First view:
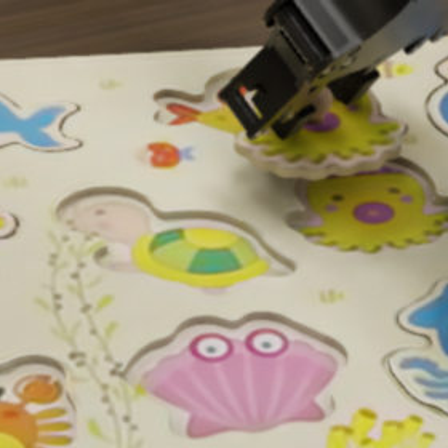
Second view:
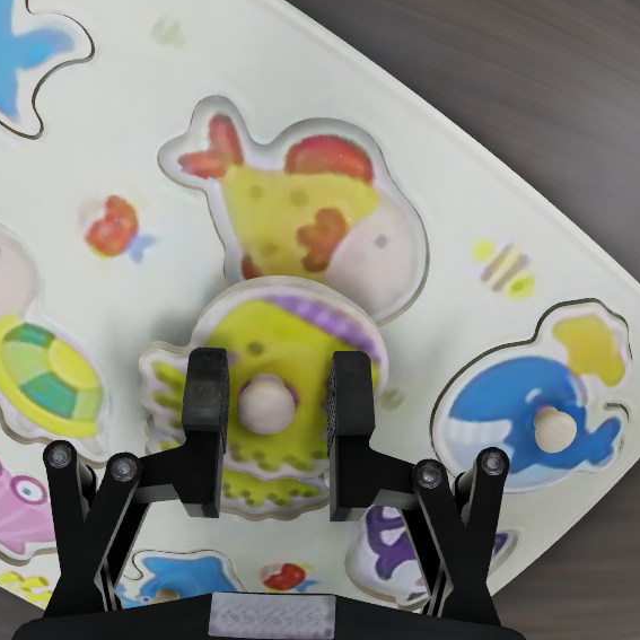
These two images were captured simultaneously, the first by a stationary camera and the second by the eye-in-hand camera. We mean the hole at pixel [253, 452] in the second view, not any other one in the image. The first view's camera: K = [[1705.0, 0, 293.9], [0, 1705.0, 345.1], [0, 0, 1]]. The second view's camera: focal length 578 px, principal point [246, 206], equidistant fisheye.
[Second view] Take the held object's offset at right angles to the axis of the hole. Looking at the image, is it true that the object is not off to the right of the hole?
No
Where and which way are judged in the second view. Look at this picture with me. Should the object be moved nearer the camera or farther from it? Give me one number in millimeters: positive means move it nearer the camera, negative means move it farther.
-29.7 mm
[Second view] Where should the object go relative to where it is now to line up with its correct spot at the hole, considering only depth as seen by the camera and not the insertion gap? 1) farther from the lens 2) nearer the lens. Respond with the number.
1
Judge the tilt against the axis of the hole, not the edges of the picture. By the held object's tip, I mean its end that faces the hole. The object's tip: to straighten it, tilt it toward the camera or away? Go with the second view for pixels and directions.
Away, by 3.3°.
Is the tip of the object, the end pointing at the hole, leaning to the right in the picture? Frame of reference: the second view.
Yes
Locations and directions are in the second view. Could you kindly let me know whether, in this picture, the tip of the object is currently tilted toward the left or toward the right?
The tip is tilted toward the right.
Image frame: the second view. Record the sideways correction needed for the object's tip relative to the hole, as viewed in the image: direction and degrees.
Left, 1.7°
